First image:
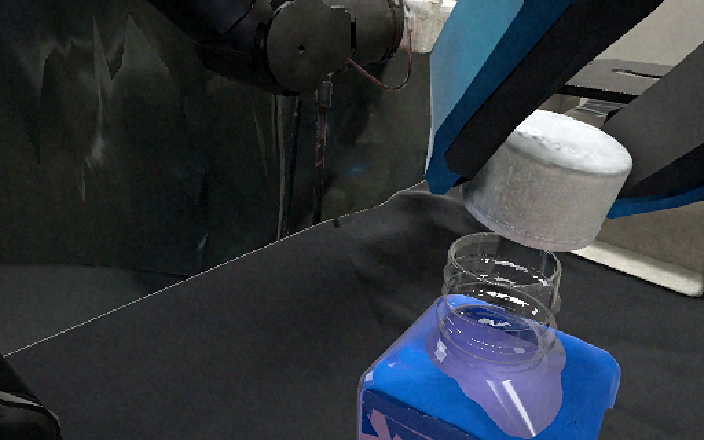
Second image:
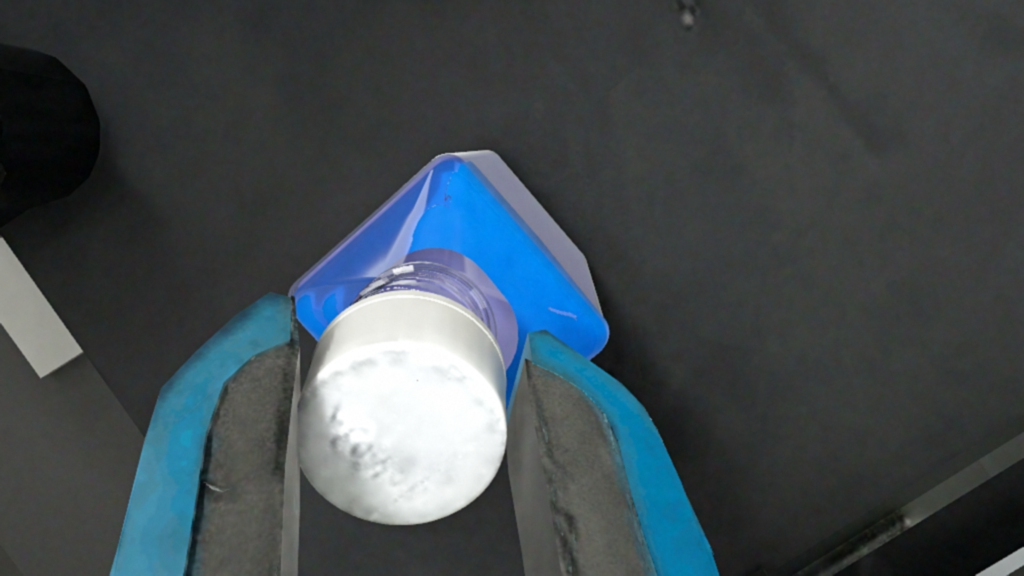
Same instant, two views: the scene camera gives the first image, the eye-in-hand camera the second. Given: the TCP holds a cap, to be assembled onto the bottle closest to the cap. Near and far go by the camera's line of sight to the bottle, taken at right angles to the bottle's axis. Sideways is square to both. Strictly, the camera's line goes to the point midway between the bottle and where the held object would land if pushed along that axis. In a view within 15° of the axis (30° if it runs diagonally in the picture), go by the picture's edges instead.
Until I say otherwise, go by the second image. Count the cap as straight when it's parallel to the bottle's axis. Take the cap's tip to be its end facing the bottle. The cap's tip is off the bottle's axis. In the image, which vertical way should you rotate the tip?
Down
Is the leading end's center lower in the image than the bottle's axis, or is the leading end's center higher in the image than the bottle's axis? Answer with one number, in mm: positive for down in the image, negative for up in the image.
0.4
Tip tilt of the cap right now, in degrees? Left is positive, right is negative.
+6.1°
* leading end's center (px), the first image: x=526, y=207
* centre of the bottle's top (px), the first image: x=503, y=256
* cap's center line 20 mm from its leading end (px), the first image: x=553, y=148
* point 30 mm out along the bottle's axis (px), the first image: x=520, y=166
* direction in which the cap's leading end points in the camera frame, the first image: [-0.15, 0.80, 0.59]
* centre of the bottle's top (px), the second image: x=404, y=355
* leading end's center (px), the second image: x=409, y=379
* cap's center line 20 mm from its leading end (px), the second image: x=401, y=430
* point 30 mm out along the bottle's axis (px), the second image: x=374, y=397
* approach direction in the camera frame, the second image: [0.05, -0.18, 0.98]
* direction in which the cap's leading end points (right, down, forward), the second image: [-0.05, -0.36, 0.93]
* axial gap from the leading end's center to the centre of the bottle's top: 16.8 mm
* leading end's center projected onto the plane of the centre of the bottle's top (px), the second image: x=422, y=357
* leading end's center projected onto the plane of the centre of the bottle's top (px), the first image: x=516, y=255
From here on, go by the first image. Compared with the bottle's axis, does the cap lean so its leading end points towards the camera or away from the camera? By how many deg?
away, 5.4°
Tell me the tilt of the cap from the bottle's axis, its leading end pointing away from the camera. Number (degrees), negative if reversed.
5.4
